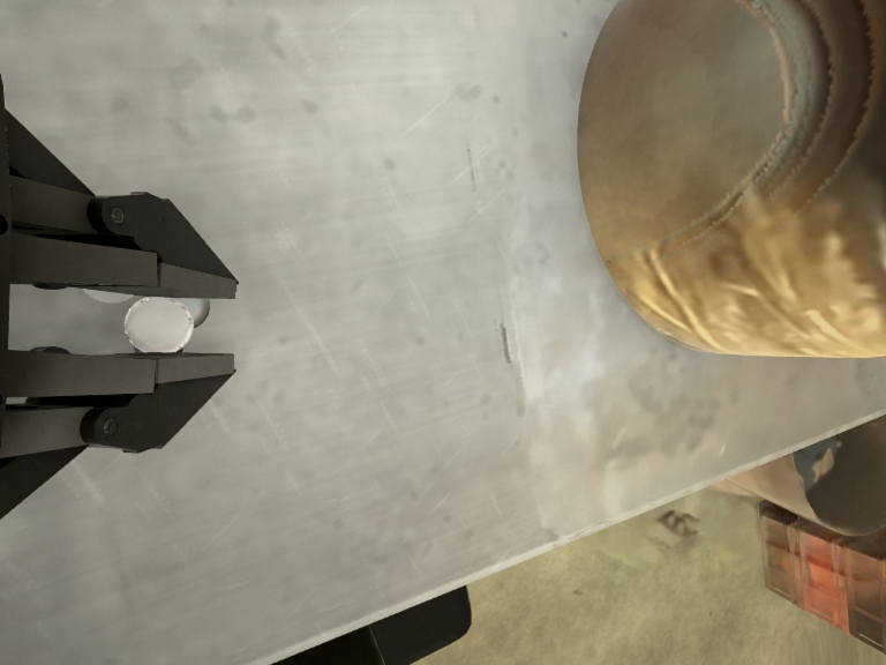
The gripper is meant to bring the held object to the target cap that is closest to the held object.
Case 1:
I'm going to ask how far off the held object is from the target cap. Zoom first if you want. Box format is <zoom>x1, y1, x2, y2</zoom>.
<zoom>90, 250, 240, 400</zoom>
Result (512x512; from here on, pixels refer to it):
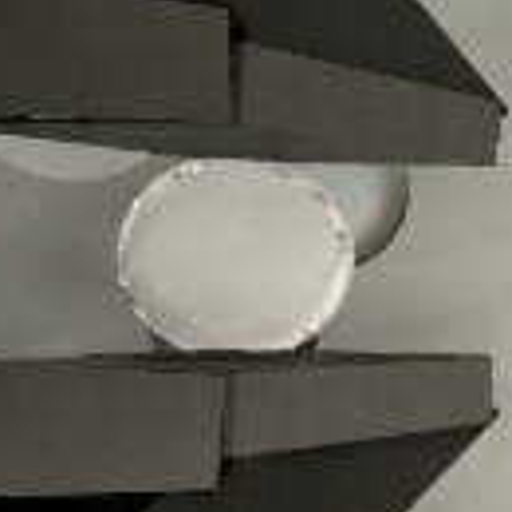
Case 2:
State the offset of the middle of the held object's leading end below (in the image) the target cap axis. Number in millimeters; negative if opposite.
6.1
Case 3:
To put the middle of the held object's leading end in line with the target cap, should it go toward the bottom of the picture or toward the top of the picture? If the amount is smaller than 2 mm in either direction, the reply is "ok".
Up
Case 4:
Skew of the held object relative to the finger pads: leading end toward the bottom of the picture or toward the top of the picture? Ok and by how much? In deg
Hard to tell from this view: somewhere between 26° up and 6° down. I'd look again from closer, or from another side.
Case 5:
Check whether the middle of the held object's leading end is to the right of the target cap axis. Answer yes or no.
No
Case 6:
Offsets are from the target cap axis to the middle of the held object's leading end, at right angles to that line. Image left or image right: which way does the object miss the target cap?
Image left
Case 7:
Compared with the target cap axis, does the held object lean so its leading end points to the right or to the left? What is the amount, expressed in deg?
Hard to tell from this view: probably between 29° left and 2° right. I'd look again from closer, or from another side.
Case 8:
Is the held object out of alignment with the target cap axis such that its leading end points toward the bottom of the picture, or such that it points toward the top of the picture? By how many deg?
Can't tell exactly from this view: probably between 24° up and 12° down. I'd look again from closer, or from another side.
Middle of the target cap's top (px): [310, 187]
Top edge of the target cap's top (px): [307, 96]
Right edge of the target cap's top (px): [409, 187]
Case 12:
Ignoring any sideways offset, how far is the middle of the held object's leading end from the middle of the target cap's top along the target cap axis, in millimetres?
Can't tell exactly from nearly end-on: about 5 to 27 mm. A side view would settle it.
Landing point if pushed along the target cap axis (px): [271, 245]
